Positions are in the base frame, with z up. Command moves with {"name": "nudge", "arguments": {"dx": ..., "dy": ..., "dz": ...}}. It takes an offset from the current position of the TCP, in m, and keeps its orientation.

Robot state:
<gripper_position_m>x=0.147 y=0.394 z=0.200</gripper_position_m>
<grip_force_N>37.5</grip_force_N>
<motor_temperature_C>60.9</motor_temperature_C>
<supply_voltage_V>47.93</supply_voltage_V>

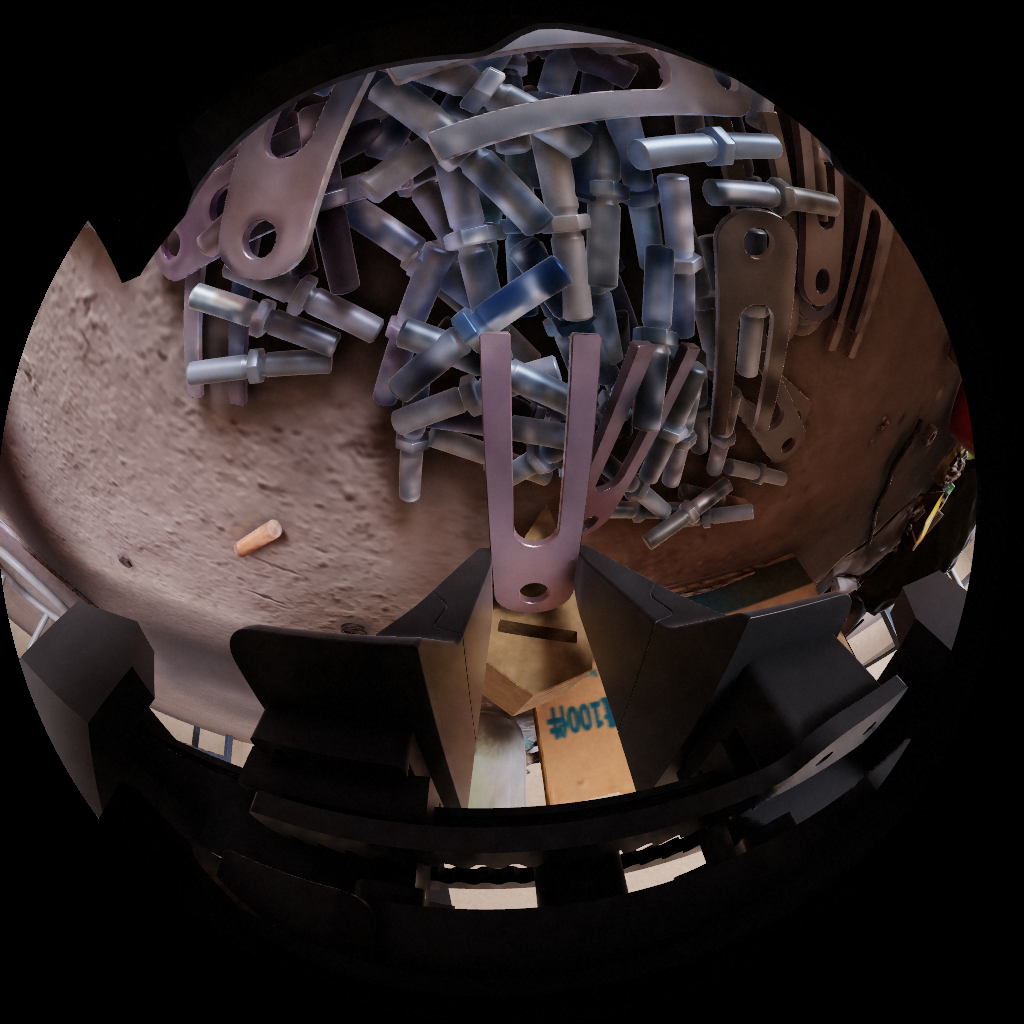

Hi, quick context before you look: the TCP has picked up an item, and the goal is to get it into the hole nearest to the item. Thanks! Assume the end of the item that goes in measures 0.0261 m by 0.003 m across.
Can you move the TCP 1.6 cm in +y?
{"name": "nudge", "arguments": {"dx": 0.000, "dy": 0.016, "dz": 0.000}}
